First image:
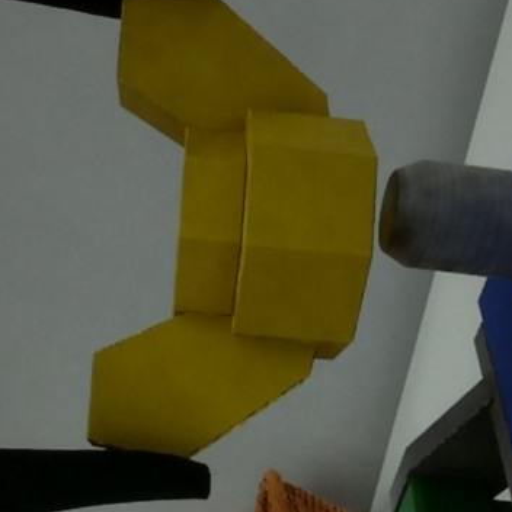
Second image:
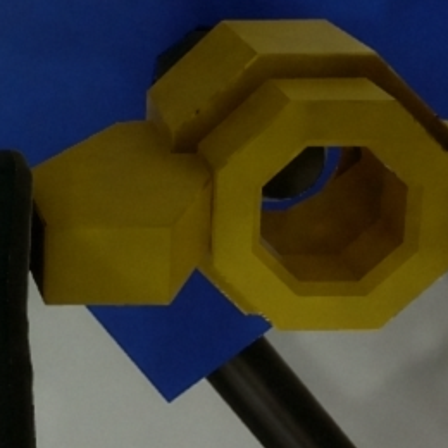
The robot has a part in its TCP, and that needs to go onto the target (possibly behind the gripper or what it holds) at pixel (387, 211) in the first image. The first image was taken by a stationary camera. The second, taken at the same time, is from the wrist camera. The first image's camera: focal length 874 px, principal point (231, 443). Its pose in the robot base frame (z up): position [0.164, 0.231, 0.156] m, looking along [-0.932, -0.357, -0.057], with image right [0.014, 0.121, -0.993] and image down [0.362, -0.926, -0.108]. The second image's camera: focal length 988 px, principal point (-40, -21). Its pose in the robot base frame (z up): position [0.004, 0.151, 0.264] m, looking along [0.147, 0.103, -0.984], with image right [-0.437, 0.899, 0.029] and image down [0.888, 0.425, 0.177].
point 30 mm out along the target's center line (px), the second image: (375, 253)

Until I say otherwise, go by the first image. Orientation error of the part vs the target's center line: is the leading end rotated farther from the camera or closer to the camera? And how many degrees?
farther, 1°

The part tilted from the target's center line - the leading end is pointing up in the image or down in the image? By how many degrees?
up, 2°
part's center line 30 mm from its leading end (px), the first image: (159, 227)
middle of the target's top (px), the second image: (284, 160)
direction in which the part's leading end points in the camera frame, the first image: [0.99, 0.07, 0.07]

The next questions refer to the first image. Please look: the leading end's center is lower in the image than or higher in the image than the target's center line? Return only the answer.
lower

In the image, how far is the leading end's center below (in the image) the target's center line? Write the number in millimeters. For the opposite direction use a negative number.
6

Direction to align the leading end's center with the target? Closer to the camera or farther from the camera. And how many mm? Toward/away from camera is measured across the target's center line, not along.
closer, 3 mm

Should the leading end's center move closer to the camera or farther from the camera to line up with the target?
closer
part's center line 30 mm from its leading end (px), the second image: (346, 230)
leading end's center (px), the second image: (266, 137)
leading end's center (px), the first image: (351, 245)
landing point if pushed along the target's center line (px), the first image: (377, 248)
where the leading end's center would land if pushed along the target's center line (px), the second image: (256, 127)
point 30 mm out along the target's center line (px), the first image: (189, 186)

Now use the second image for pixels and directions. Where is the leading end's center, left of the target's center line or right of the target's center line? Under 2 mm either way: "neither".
left

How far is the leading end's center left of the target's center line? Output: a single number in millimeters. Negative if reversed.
4
